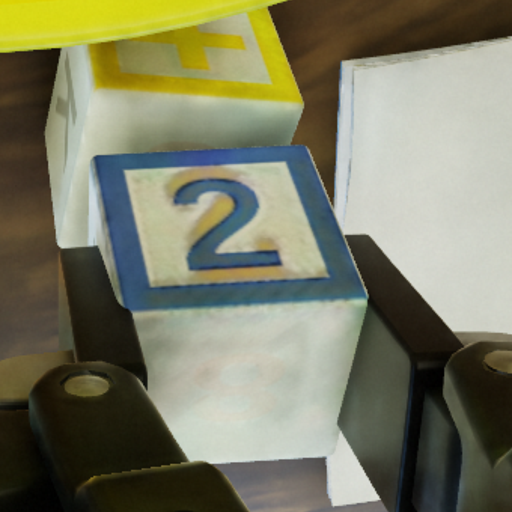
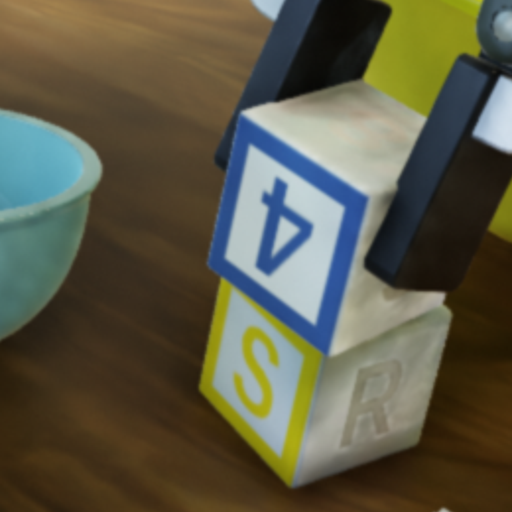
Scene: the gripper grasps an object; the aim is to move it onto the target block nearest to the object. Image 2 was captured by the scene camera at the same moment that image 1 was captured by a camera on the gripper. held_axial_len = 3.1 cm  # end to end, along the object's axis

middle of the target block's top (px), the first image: (176, 181)
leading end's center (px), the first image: (191, 229)
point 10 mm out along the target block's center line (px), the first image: (187, 228)
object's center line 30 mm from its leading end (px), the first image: (232, 388)
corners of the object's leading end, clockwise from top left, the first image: (88, 151), (308, 138), (282, 297), (86, 310)
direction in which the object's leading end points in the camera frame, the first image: [-0.07, -0.67, 0.74]
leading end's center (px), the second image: (324, 286)
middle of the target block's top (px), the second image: (338, 283)
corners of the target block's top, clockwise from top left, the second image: (222, 255), (351, 224), (456, 311), (324, 351)
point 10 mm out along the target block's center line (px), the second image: (349, 234)
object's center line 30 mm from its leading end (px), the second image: (361, 133)
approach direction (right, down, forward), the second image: [-0.17, 0.91, 0.36]
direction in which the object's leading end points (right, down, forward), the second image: [-0.18, 0.91, 0.36]
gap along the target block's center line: 3 mm
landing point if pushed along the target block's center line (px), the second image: (321, 300)
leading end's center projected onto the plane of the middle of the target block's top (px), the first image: (188, 216)

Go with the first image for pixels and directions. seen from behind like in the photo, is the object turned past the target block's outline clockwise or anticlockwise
anticlockwise

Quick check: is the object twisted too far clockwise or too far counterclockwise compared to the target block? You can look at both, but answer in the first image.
counterclockwise

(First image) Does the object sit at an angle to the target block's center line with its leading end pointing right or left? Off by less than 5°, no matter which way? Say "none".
none

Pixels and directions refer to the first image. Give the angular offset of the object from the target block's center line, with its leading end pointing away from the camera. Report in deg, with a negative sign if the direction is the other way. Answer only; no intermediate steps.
0.3

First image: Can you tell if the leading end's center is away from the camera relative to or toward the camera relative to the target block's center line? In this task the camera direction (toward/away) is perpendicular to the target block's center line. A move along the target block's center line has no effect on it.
away
